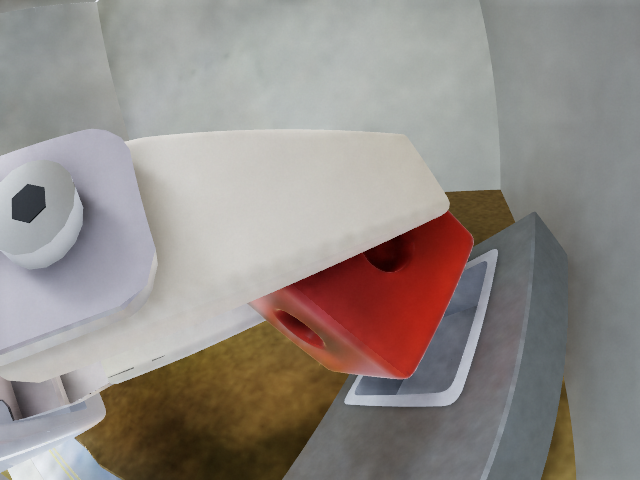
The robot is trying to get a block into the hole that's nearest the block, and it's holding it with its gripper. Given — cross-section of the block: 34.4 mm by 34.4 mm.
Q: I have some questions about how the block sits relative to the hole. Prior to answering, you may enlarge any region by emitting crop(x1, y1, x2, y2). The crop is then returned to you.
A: crop(300, 150, 630, 480)
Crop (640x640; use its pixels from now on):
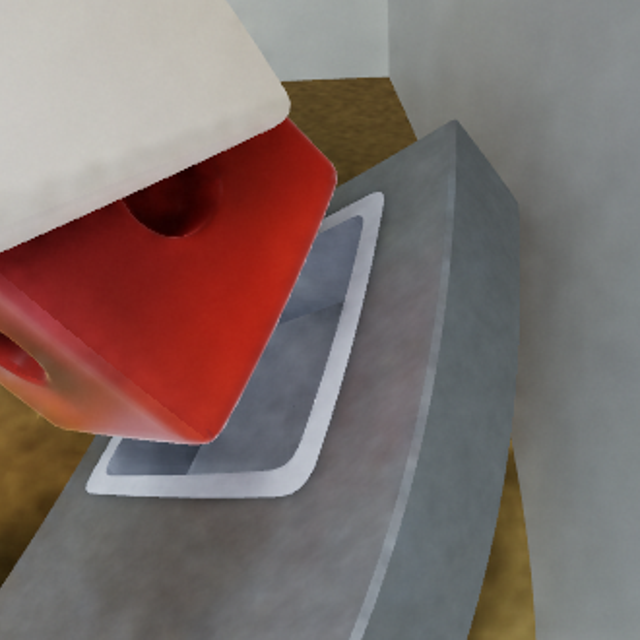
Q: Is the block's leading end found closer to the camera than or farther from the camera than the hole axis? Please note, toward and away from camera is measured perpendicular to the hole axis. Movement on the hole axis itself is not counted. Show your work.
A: Leading end at (198, 319), hole at (233, 355)
Gap along the axis ≈ 12.5 mm
Pushed straight in, it lands at (267, 378)
Its miss has a component of 40.7 px closer to the camera
Scale that way ≈ 3.63 px/mm
Offset = 40.7 / 3.63 = 11.2 mm
Final answer: closer
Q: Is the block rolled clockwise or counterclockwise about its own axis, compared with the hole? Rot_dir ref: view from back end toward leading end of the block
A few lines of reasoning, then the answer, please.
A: Across its leading end, its midline runs from (124, 443) to (255, 215)
Matched to the hole, that would run from (135, 443) to (244, 220)
So it's rolled about 8° clockwise
Final answer: clockwise
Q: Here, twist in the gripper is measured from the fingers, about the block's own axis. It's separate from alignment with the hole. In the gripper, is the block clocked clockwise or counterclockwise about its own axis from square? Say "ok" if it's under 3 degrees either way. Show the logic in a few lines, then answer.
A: Across its leading end, its midline runs from (124, 443) to (255, 215)
Square in the fingers, that would run from (135, 443) to (244, 220)
So it's rolled about 8° clockwise
Final answer: clockwise
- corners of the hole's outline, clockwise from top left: (198, 290), (366, 209), (290, 468), (100, 475)
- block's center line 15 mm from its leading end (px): (104, 238)
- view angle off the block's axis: 67 degrees
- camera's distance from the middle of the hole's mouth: 8.7 cm
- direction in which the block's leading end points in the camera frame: [0.75, 0.66, 0.05]
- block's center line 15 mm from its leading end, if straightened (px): (104, 238)
